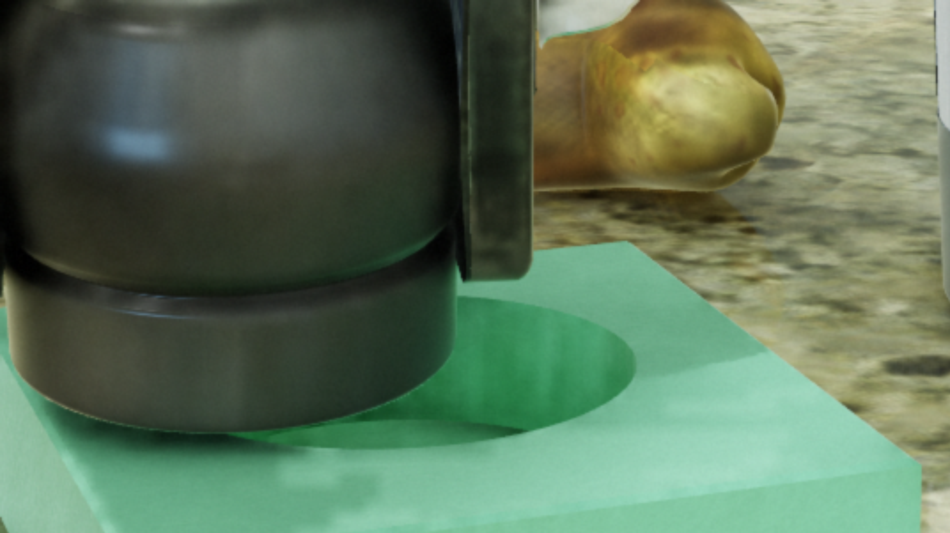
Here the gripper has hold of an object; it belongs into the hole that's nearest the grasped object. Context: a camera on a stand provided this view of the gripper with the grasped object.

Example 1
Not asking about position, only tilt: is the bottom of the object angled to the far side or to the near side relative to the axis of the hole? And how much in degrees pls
far side, 5 deg
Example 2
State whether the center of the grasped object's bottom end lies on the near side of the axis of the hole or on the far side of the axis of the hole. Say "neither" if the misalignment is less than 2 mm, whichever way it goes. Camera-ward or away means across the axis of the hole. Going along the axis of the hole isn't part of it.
near side
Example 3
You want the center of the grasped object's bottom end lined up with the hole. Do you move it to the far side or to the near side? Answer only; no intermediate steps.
far side
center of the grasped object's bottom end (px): (235, 344)
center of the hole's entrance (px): (391, 366)
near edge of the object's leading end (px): (233, 436)
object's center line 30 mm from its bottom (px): (223, 75)
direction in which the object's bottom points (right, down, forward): [-0.01, 0.92, 0.40]
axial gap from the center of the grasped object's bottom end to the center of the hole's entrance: 4.4 mm
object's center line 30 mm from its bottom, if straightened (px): (221, 69)
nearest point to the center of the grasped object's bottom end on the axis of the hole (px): (389, 327)
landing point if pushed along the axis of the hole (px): (237, 384)
